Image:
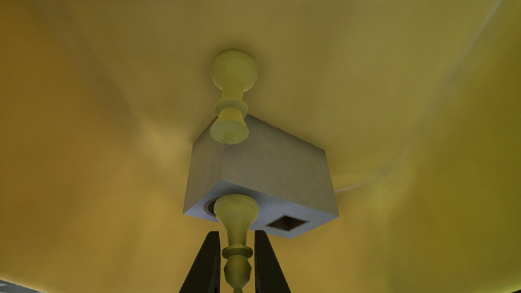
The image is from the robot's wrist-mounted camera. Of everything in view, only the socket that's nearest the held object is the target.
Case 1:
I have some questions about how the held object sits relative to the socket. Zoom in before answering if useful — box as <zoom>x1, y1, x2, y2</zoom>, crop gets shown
<zoom>160, 123, 330, 293</zoom>
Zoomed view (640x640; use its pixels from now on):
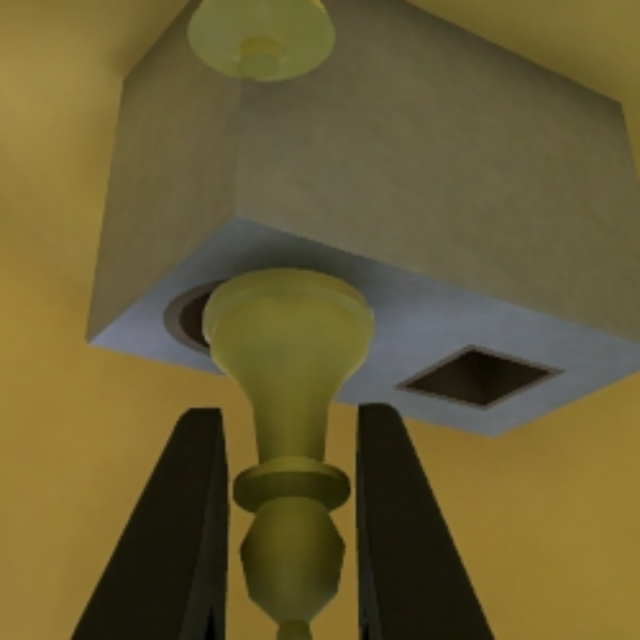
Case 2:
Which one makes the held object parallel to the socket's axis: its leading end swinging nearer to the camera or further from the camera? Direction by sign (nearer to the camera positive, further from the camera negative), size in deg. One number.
7
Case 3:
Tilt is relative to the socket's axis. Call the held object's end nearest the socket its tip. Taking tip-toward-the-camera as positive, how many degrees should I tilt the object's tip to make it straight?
7 degrees
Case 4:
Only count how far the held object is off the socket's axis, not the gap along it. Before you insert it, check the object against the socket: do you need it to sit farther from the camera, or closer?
Farther
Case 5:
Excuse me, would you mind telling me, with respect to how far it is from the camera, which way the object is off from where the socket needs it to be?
Too near the camera
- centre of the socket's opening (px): (268, 324)
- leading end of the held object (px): (289, 313)
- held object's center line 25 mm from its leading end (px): (285, 577)
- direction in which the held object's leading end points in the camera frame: [-0.05, -0.71, 0.71]
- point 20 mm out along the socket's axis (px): (262, 520)
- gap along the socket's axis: 0.003 m
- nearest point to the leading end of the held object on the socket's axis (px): (267, 348)
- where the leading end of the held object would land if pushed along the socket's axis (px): (290, 288)
